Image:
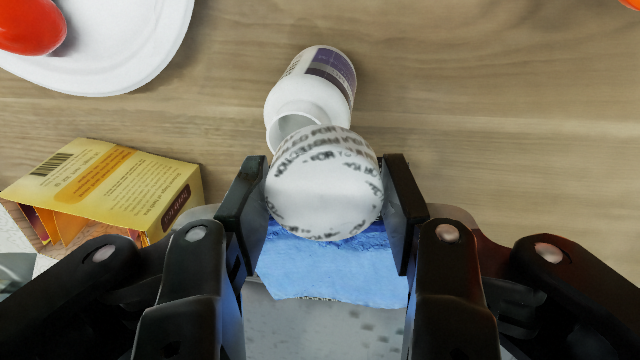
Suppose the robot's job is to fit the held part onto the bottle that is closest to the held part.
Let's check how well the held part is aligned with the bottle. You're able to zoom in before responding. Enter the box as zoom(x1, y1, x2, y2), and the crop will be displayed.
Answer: zoom(140, 30, 440, 330)
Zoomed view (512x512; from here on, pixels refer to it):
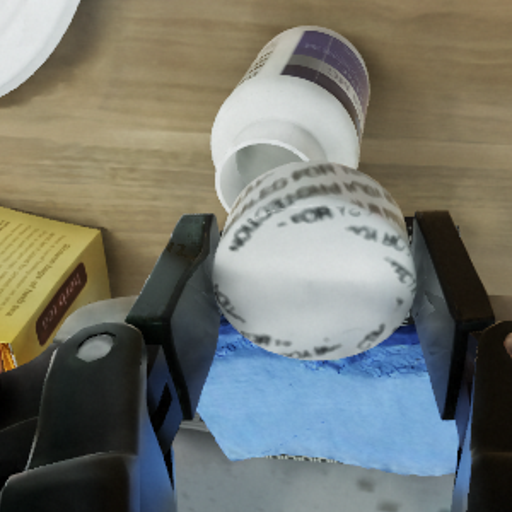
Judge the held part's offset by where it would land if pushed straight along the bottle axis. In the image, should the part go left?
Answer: Yes
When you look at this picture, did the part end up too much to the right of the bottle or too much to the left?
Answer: right
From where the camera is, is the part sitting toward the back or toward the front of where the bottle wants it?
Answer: front
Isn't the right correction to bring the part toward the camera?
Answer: No
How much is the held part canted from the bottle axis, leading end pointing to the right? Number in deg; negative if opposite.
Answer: -7
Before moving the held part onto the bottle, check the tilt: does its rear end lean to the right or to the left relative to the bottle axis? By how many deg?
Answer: right, 7°
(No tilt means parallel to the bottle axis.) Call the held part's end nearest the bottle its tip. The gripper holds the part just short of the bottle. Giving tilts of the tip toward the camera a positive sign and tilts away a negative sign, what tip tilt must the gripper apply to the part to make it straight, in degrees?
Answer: +3°
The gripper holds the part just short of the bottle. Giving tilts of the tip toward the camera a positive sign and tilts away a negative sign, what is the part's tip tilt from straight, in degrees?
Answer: -3°
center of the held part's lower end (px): [316, 239]
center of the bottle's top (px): [268, 190]
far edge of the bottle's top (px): [256, 232]
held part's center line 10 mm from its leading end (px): [316, 268]
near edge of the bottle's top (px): [283, 142]
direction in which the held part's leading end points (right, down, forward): [0.02, -0.60, 0.80]
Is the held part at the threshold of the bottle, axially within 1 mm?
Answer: no
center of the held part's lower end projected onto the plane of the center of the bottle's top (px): [335, 164]
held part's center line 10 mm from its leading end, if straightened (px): [309, 268]
